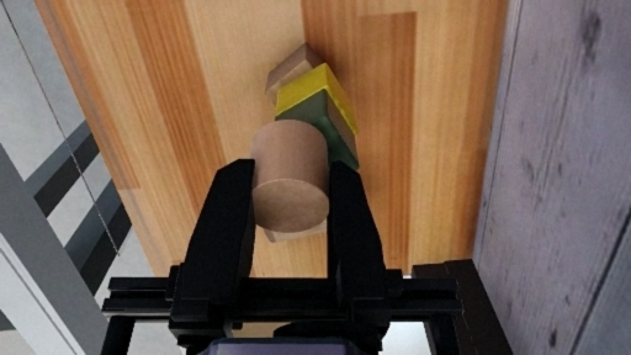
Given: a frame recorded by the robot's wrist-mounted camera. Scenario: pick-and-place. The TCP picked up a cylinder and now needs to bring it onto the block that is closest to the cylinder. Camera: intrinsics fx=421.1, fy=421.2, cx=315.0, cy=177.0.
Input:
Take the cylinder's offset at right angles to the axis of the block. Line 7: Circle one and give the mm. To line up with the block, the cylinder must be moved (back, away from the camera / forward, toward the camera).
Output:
Back, away from the camera, 7.4 mm

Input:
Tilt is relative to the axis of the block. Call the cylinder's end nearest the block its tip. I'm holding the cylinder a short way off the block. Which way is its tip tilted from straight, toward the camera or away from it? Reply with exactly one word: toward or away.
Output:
toward

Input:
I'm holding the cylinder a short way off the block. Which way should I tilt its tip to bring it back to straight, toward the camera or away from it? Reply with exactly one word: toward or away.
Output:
away

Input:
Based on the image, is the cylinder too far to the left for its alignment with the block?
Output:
Yes

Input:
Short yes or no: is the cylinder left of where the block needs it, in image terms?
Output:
Yes

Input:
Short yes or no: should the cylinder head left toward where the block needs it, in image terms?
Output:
No
